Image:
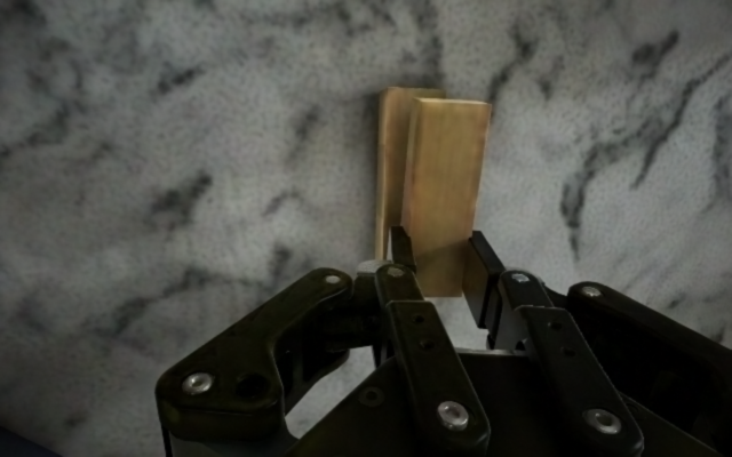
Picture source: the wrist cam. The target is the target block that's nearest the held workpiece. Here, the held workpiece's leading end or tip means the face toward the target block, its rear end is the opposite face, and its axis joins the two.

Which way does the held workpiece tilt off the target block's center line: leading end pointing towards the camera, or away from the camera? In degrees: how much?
1° away
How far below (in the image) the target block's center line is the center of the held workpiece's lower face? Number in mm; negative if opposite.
2.2
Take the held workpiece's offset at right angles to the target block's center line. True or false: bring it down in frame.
False
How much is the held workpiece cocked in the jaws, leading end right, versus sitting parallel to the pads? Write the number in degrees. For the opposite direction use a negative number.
-6
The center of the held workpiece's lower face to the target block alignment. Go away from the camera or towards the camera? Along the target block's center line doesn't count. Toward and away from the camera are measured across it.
Towards
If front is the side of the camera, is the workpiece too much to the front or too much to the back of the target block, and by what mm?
Too much to the back, 6.9 mm.
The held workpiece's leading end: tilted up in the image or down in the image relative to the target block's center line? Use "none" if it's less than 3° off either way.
Up
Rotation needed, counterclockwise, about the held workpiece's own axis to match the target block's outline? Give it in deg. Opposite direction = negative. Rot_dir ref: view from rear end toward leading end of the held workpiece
1
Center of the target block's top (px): (413, 183)
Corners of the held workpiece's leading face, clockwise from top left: (411, 97), (477, 100), (451, 280), (395, 280)
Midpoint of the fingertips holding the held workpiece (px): (431, 250)
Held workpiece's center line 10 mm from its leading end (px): (440, 205)
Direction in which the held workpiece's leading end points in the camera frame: [-0.10, -0.37, 0.92]
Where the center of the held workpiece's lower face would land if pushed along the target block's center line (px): (426, 194)
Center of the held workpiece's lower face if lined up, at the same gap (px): (420, 185)
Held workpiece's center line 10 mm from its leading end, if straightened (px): (442, 200)
